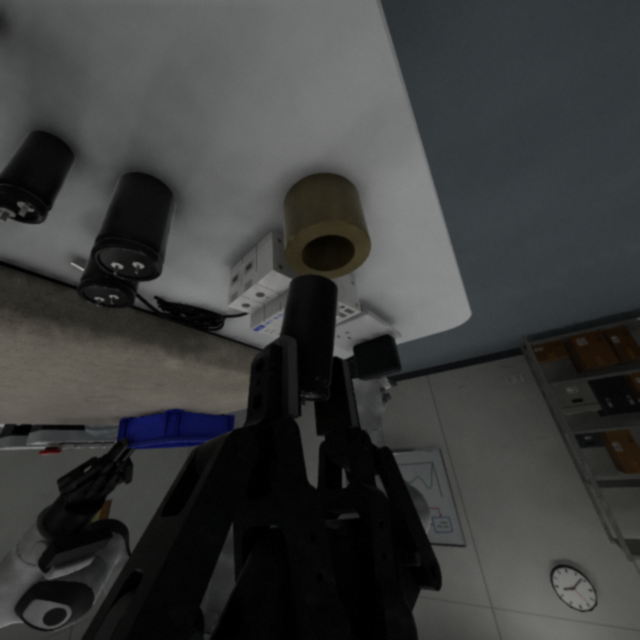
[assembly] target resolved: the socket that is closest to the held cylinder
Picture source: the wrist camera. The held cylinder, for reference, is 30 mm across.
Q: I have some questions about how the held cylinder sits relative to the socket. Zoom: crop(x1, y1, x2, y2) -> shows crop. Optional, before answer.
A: crop(230, 200, 440, 410)
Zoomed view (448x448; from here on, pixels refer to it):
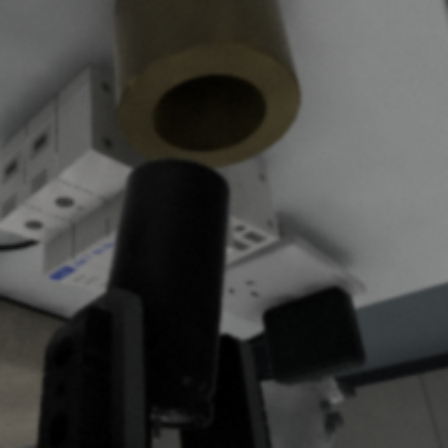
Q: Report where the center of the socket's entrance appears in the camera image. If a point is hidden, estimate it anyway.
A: (209, 116)
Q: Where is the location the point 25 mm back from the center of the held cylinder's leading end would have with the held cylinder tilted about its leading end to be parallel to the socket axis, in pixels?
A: (187, 266)
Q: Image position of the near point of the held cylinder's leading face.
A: (173, 155)
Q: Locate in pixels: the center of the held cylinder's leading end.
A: (178, 187)
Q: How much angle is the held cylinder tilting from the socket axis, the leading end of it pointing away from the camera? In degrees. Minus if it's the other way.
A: -1
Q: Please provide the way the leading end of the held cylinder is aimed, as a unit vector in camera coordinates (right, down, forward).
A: [0.10, -0.90, 0.42]
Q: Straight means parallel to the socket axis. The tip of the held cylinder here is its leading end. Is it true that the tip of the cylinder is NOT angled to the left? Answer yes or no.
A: yes
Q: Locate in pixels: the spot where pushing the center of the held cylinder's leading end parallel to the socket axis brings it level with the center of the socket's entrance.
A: (173, 130)
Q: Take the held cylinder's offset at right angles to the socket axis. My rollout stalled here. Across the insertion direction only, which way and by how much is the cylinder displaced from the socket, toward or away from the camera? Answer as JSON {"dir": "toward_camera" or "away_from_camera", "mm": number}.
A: {"dir": "away_from_camera", "mm": 4.1}
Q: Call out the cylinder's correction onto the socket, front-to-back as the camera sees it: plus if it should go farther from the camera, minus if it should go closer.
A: -4.1 mm
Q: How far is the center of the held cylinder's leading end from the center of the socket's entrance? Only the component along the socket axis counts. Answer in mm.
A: 20.3 mm
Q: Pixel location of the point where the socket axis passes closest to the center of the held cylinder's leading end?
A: (217, 174)
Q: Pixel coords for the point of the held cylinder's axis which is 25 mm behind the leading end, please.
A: (168, 267)
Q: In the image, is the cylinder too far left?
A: Yes
